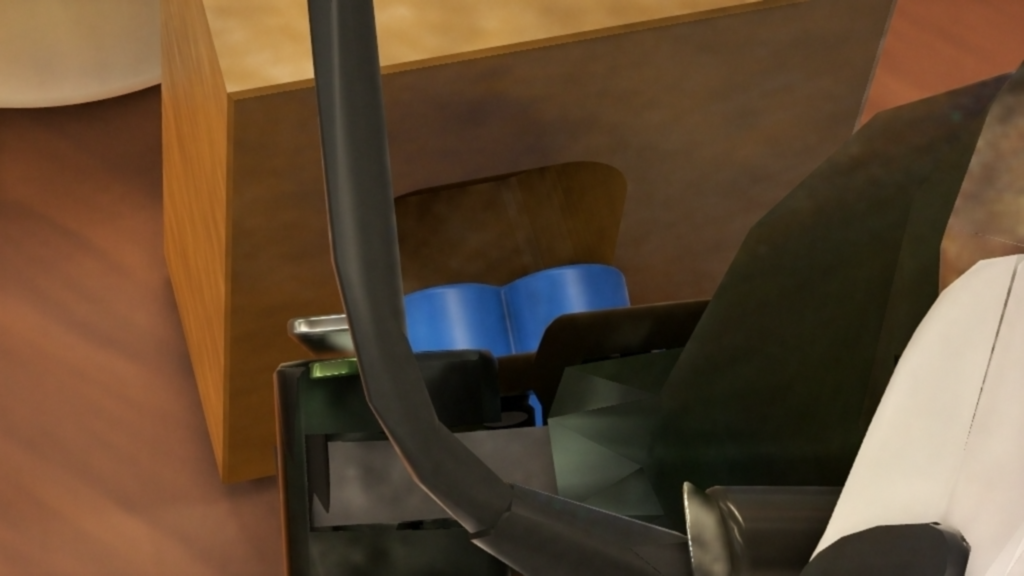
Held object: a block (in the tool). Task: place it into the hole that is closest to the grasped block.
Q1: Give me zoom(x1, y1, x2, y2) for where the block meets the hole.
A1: zoom(290, 56, 810, 576)
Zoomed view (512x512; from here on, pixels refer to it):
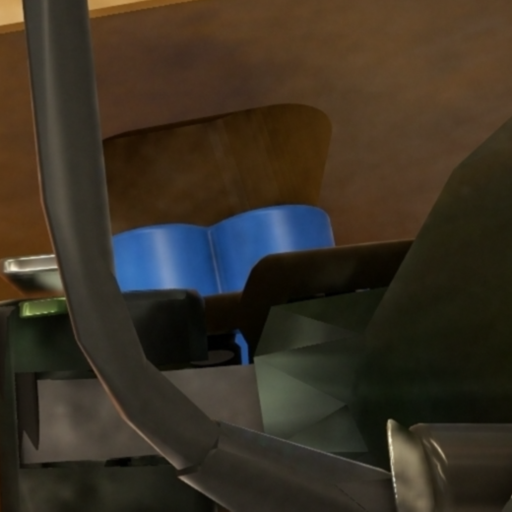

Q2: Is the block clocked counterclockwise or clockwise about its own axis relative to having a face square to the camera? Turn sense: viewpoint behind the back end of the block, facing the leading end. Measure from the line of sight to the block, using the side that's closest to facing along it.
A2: Clockwise

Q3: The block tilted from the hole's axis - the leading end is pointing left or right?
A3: Right

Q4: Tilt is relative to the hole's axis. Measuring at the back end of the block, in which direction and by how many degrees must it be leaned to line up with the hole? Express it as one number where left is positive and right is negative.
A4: -6°

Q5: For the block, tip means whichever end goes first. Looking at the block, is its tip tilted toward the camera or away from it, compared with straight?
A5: toward

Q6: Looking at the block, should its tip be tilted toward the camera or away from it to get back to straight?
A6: away

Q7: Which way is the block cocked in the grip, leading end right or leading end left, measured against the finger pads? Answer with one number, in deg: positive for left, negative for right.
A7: 1

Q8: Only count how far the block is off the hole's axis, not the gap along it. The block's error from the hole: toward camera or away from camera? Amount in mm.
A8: Away from camera, 2 mm.

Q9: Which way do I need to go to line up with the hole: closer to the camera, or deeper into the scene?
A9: Closer to the camera.

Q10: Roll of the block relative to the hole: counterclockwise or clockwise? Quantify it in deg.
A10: Counterclockwise, 4 degrees

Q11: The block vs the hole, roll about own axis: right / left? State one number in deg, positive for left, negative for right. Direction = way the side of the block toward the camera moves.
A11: 4

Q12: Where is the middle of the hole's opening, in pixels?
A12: (191, 193)

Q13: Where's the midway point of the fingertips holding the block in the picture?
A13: (223, 405)

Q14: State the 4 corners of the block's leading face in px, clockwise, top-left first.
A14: (85, 234), (333, 194), (312, 271), (81, 309)

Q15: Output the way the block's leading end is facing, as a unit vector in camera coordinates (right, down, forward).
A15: [-0.18, -0.94, 0.30]

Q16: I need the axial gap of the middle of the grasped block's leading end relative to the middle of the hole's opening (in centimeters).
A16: 0.9 cm

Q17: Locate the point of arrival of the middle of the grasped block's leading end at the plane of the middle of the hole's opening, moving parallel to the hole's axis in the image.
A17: (187, 201)

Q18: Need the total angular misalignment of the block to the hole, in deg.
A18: 13 degrees
